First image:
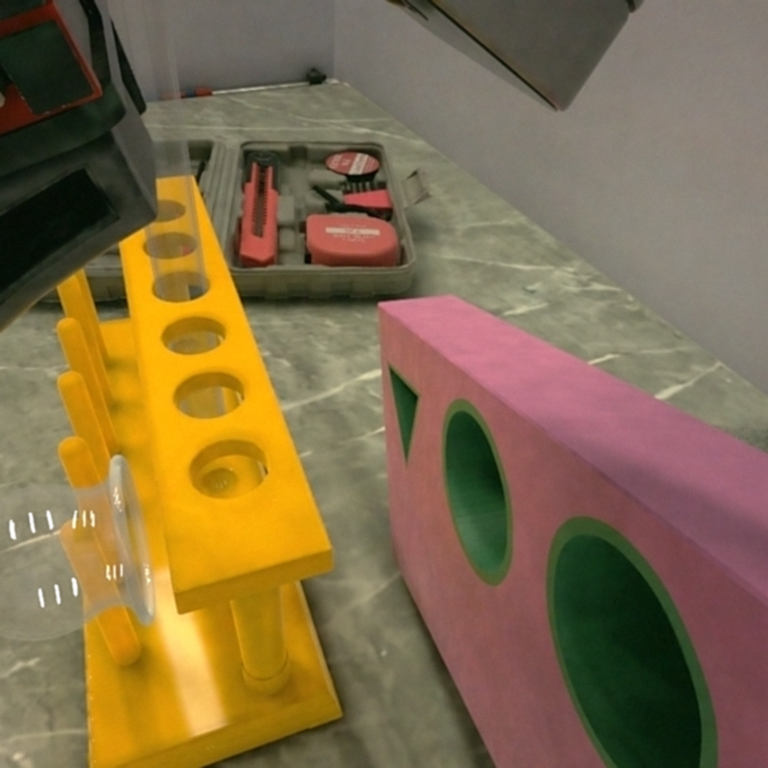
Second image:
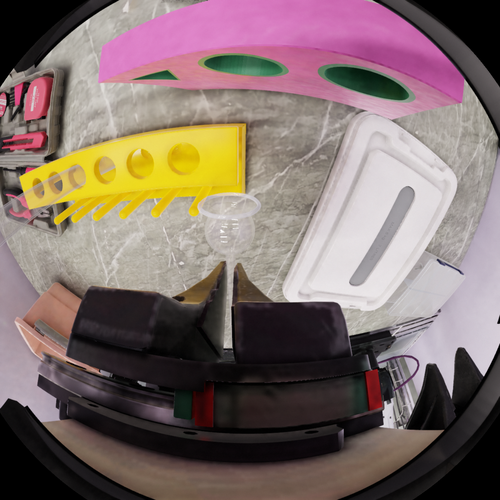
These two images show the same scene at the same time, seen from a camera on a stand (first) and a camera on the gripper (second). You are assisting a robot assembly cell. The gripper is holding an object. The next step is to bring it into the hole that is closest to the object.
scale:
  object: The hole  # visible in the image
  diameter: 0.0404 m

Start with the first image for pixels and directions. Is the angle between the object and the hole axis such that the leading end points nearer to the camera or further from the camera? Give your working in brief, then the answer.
If it were straight, the object would be seen about 99° from end-on
It's seen about 96° from end-on
Its rear end leans 99 - 96 = 3° nearer to the camera, so its leading end points further from the camera
=> Further

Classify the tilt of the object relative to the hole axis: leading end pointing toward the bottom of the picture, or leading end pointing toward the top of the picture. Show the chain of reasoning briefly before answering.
Leading end at (139, 537)
20 mm back along its center line: (37, 561)
If it were straight, that would be at (38, 554)
The difference has a component of 7.1 px toward the bottom of the picture
At about 4.9 px/mm, that's 7.1 / 4.9 = 1.4 mm
Its rear end leans asin(1.4 / 20) = 4° that way, so its leading end points toward the top of the picture
=> Up

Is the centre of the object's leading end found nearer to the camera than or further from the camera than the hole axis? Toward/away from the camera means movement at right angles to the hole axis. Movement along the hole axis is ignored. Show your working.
The first image: leading end at (139, 537), hole at (472, 490)
The second image: leading end at (229, 202), hole at (243, 66)
Let g be the gap along the axis, d the offset away from the first image's camera, and s the offset downward in the first image
s ≈ -2.8 mm
In the first image it looks 72.2 mm out along the axis: 0.95 g + 0.33 d = 72.2
In the second image it looks 0.5 mm across the axis (right is positive): -0.57 d + 0.82 s = 0.5
Solving: g = 77.7 mm, d = -4.9 mm
=> Nearer
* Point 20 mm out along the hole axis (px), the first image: (395, 504)
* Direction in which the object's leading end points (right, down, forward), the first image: [0.94, -0.19, 0.29]
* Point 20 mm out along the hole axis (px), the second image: (238, 100)
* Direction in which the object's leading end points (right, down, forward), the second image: [0.03, -0.81, -0.58]
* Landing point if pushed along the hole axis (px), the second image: (244, 63)
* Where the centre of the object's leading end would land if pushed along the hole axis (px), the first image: (477, 477)

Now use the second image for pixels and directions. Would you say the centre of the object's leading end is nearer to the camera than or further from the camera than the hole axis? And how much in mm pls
Nearer, 5.7 mm

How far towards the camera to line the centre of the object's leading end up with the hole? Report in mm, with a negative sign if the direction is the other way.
-5.7
